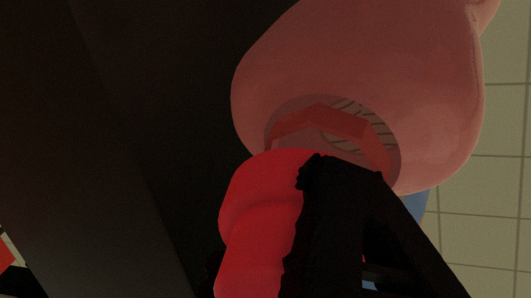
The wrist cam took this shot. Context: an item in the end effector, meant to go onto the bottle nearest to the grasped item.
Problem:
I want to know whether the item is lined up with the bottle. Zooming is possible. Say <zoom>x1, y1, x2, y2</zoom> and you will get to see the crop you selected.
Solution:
<zoom>190, 18, 470, 298</zoom>
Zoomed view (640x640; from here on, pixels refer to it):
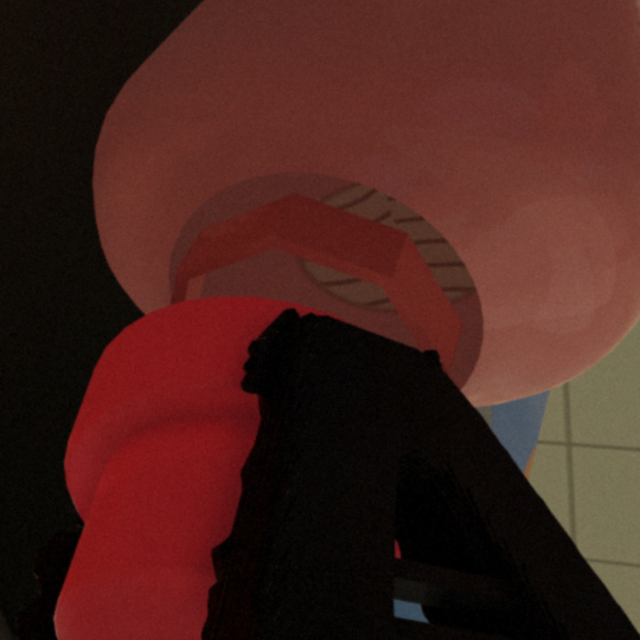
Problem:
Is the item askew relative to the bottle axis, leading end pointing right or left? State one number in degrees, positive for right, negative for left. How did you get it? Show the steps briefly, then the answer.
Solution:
Leading end at [264, 431]
10 mm back along its center line: [245, 509]
If it were straight, that would be at [233, 501]
The difference has a component of 14.9 px right
At about 10.67 px/mm, that's 14.9 / 10.67 = 1.4 mm
Its rear end leans asin(1.4 / 10) = 8° that way, so its leading end points left
So: -8
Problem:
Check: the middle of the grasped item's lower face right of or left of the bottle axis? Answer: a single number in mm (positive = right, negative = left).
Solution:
0.0
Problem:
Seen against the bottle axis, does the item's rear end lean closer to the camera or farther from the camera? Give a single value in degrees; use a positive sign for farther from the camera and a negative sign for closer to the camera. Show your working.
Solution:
If it were straight, the item would be seen about 46° from end-on
It's seen about 49° from end-on
Its rear end leans 49 - 46 = 3° farther from the camera, so its leading end points closer to the camera
So: 3
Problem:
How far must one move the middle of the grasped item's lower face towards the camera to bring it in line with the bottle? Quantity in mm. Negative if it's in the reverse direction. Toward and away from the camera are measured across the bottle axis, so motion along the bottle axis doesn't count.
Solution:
4.6
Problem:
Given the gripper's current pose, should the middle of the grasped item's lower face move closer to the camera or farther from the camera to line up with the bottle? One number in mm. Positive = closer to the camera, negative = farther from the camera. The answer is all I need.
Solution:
4.6
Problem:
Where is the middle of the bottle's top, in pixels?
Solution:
[295, 361]
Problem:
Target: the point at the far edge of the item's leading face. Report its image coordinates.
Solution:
[219, 529]
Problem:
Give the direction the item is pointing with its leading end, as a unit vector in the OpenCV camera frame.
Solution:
[0.23, -0.66, 0.71]
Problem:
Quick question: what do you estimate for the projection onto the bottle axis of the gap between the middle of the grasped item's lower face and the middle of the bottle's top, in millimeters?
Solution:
6.4 mm
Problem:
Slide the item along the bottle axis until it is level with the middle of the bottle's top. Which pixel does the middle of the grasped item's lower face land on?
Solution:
[282, 390]
